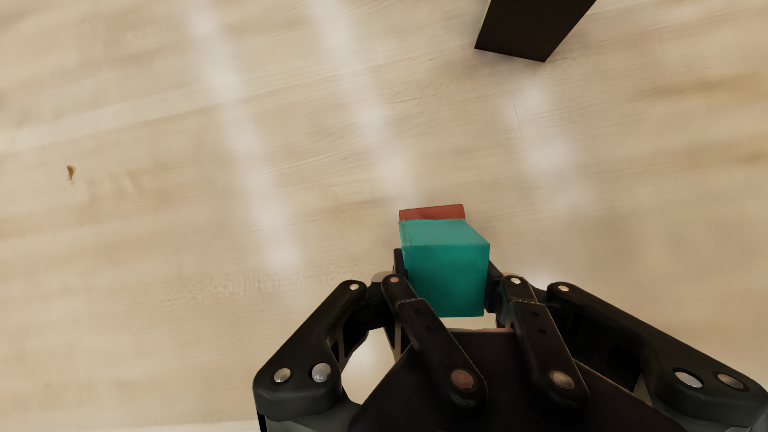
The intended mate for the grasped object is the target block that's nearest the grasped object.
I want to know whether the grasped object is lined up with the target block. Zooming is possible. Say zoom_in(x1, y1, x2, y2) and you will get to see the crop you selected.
zoom_in(350, 180, 490, 320)
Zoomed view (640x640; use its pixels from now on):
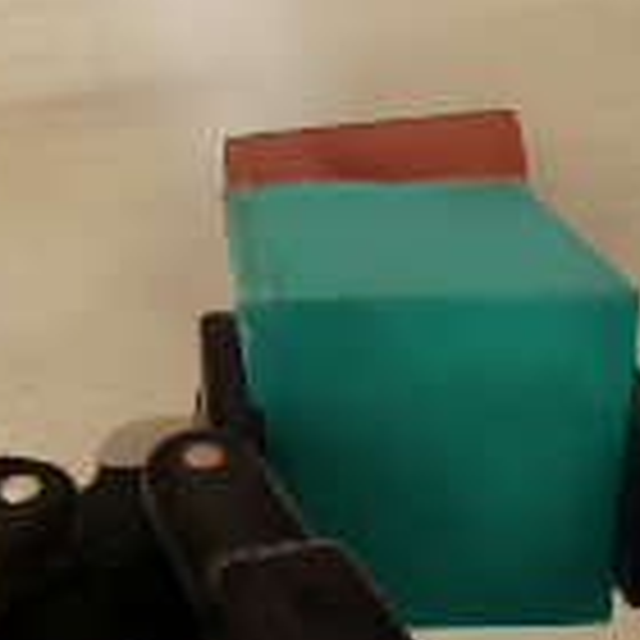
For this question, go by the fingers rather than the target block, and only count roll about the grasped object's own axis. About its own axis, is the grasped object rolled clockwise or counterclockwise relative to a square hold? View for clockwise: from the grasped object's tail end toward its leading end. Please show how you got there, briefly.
Across its leading end, its midline runs from (223, 321) to (516, 314)
Square in the fingers, that would run from (223, 317) to (515, 318)
So it's rolled about 2° counterclockwise
So: Counterclockwise
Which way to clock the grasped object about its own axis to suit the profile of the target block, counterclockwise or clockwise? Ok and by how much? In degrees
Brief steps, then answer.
Across its leading end, its midline runs from (223, 321) to (516, 314)
Matched to the target block, that would run from (224, 332) to (516, 302)
So it's rolled about 5° clockwise
So: Counterclockwise, 5°
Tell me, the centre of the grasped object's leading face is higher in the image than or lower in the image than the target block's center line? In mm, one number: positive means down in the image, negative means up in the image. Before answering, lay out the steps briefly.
Leading end at (369, 318), target block at (382, 269)
Gap along the axis ≈ 14.1 mm
Pushed straight on, it lands at (364, 307)
Its miss has a component of 38.9 px down in the image
Scale that way ≈ 5.98 px/mm
Offset = 38.9 / 5.98 = 6.5 mm
So: 6.5
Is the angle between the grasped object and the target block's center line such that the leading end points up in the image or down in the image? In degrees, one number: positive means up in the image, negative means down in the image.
16
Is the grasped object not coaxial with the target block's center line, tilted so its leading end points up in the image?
Yes
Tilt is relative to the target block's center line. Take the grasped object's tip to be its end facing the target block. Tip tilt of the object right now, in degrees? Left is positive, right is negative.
+6°
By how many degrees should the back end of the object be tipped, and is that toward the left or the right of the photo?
6°, toward the left.
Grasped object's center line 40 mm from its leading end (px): (426, 447)
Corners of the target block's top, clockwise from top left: (219, 135), (520, 104), (552, 408), (248, 429)
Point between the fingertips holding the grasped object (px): (388, 367)
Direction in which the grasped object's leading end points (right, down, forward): [0.01, -0.26, 0.96]
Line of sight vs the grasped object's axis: 25°
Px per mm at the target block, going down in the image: 6.0
